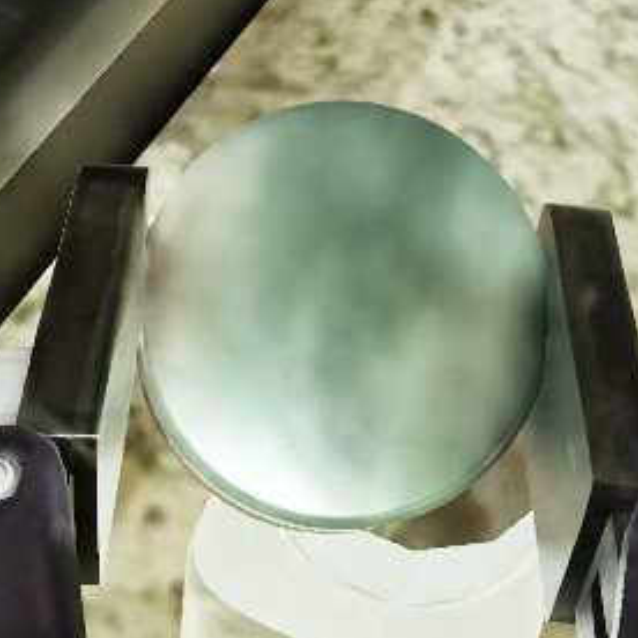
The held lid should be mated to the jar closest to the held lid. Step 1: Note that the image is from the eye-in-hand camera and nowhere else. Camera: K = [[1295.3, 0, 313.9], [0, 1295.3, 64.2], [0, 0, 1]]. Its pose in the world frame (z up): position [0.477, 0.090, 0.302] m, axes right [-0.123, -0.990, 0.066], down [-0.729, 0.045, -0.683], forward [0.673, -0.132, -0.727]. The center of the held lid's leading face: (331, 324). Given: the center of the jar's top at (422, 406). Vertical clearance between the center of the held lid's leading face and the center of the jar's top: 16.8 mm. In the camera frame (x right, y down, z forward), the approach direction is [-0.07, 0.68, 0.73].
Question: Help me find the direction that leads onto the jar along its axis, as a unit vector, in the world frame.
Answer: [0.00, 0.00, -1.00]
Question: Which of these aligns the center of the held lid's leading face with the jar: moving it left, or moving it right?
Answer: right
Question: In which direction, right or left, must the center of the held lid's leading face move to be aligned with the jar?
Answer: right
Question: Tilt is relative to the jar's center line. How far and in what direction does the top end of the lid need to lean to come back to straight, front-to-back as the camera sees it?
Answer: 24° away from the camera
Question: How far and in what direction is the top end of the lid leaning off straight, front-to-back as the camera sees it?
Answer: 24° toward the camera
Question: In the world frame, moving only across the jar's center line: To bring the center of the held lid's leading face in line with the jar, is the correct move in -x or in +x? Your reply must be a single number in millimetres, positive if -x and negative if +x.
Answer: 2.3
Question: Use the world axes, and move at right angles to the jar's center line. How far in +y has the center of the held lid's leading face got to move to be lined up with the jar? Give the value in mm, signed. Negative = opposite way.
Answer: -12.4
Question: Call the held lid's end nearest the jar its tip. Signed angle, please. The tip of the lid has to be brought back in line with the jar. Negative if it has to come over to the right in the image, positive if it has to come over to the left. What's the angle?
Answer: -5°
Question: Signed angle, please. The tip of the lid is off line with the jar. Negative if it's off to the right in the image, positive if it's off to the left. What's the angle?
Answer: 5°
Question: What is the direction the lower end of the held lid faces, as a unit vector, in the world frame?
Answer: [0.40, -0.06, -0.91]
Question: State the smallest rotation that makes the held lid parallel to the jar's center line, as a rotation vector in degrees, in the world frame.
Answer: [3, 24, 0]
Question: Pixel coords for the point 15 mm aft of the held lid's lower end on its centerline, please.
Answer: (341, 304)
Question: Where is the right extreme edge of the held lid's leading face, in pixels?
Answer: (525, 369)
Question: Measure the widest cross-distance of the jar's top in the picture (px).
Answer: 318 px
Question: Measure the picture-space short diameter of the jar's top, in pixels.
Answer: 279 px
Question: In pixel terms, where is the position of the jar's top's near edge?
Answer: (396, 558)
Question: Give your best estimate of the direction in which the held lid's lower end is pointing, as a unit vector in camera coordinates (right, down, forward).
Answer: [-0.05, 0.33, 0.94]
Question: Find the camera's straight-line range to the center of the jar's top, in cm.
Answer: 16.6 cm
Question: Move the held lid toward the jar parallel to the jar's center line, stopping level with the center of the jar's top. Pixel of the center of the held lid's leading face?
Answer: (320, 397)
